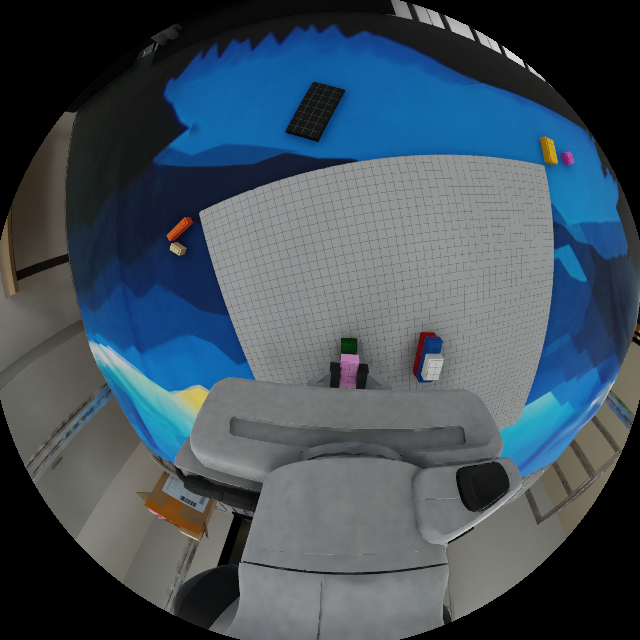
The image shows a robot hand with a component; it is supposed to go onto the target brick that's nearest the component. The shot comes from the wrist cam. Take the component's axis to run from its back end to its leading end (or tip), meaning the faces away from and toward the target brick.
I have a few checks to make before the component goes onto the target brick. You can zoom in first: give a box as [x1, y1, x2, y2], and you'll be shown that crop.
[300, 290, 400, 390]
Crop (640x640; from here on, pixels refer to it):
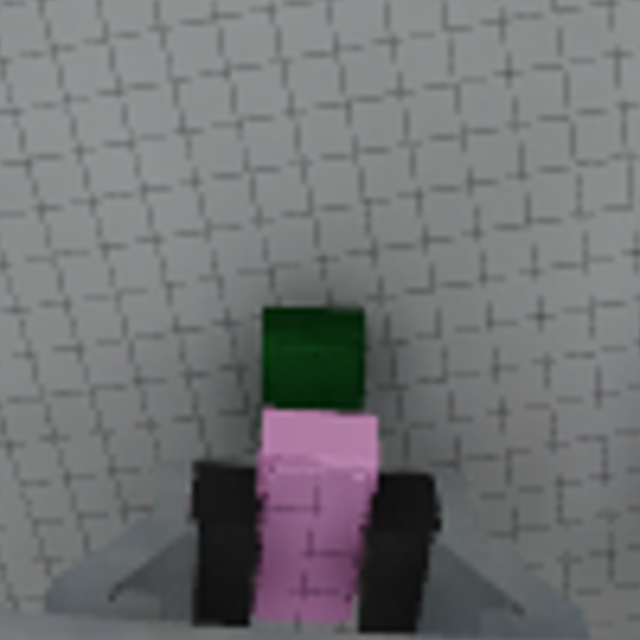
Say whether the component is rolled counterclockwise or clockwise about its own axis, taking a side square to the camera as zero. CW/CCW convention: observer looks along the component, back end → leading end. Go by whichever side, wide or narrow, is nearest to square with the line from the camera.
Clockwise
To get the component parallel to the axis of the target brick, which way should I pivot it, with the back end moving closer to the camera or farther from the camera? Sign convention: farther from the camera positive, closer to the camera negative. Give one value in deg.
-8
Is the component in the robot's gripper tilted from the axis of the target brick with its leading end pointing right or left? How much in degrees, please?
Right, 1 degree
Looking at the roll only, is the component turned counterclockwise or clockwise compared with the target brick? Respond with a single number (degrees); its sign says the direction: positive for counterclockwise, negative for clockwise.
-3
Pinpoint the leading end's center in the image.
[309, 495]
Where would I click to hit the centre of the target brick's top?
[310, 435]
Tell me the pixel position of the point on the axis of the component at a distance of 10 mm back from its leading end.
[309, 544]
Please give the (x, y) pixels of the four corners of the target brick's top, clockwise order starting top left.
[267, 347], [363, 350], [350, 516], [261, 514]
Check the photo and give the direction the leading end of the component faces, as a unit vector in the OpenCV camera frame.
[0.10, -0.51, 0.85]
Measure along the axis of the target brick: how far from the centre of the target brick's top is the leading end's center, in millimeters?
12.9 mm
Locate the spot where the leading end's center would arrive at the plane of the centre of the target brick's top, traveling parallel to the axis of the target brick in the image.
[308, 447]
